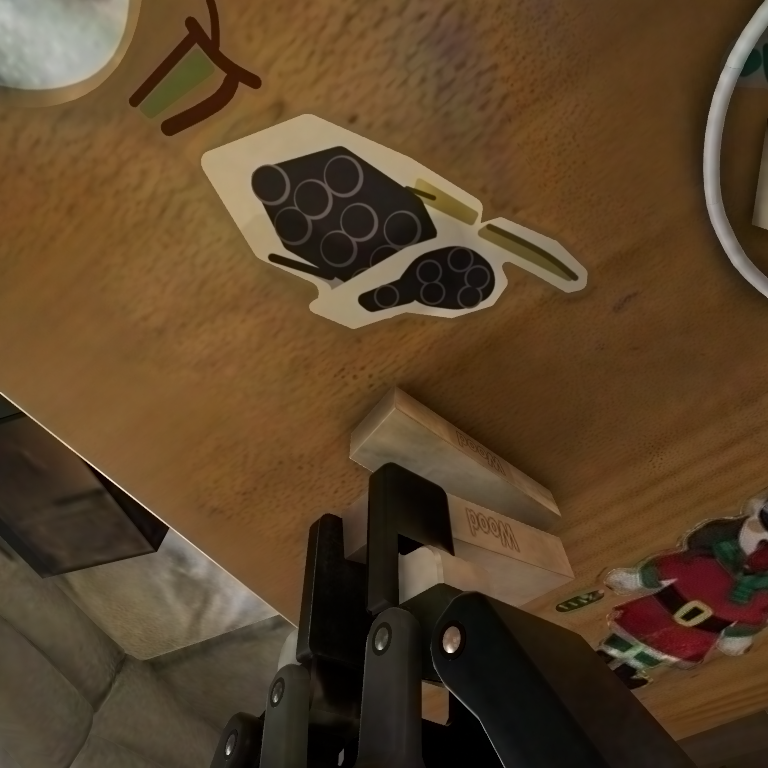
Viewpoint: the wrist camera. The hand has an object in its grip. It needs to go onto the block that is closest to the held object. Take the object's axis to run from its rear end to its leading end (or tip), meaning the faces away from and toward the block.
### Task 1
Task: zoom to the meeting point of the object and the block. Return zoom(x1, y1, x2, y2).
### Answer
zoom(370, 320, 730, 680)
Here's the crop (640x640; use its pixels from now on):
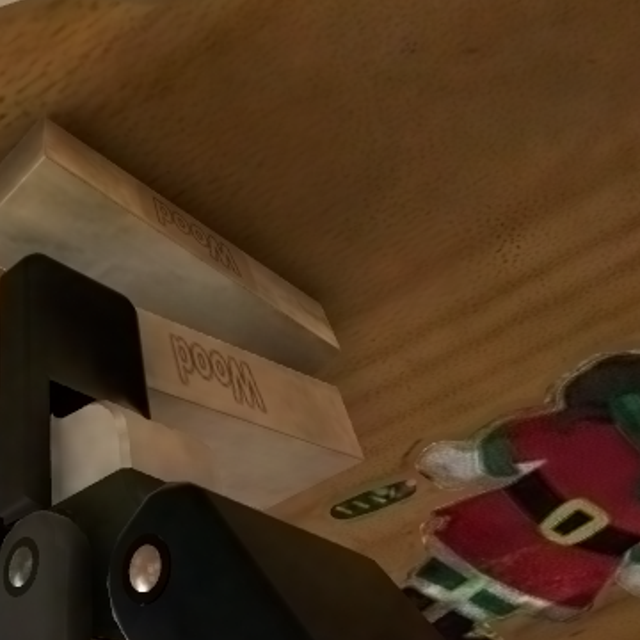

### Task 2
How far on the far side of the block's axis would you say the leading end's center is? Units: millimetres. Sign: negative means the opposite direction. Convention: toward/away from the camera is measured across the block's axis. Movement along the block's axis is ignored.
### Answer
2.6

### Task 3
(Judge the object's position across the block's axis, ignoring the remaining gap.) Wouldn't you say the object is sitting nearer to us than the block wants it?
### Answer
No

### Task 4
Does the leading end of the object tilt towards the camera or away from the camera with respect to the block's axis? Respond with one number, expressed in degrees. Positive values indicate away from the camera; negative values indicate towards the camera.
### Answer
-18

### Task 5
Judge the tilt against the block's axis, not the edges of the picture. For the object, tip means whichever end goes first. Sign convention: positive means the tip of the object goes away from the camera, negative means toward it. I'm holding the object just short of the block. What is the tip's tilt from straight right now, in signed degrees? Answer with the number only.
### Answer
-18

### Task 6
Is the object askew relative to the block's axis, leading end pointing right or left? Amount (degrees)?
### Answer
2° left

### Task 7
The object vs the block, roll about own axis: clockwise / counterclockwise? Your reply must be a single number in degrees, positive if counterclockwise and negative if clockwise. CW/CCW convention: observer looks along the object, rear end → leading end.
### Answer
-1

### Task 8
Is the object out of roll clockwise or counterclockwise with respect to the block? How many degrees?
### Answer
1° clockwise
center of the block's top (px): (159, 301)
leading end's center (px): (157, 366)
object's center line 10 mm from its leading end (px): (170, 419)
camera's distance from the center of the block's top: 17.8 cm
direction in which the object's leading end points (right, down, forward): [-0.11, -0.71, 0.70]
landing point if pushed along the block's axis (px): (147, 314)
